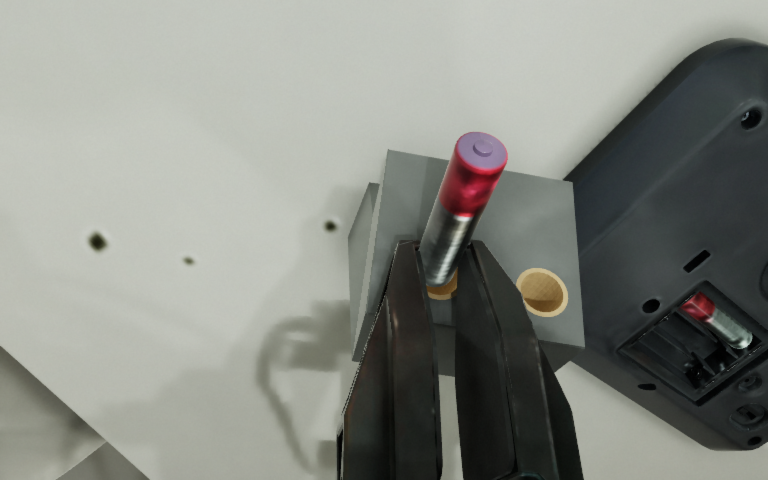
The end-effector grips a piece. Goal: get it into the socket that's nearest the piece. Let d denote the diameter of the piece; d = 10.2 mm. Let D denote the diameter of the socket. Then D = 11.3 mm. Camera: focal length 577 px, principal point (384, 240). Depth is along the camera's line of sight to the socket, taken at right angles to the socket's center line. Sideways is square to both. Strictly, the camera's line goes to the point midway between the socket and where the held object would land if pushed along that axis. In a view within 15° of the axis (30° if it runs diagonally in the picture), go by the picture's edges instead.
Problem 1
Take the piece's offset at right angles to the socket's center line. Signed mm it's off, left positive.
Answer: 1.7 mm
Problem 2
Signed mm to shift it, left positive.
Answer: -1.7 mm
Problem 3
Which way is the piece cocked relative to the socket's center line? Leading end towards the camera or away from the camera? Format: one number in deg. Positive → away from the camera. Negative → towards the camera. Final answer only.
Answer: -4
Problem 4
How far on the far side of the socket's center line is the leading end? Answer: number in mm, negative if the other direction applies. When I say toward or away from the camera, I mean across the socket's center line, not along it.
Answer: -1.7
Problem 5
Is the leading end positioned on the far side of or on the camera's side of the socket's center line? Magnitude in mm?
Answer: camera's side, 1.7 mm
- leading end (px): (432, 270)
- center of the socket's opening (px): (438, 274)
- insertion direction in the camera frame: [-0.14, 0.50, 0.85]
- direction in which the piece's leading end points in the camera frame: [-0.15, 0.57, 0.81]
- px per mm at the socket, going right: 4.0
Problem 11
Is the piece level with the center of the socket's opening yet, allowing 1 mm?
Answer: no
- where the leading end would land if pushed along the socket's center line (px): (429, 277)
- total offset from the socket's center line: 2.4 mm
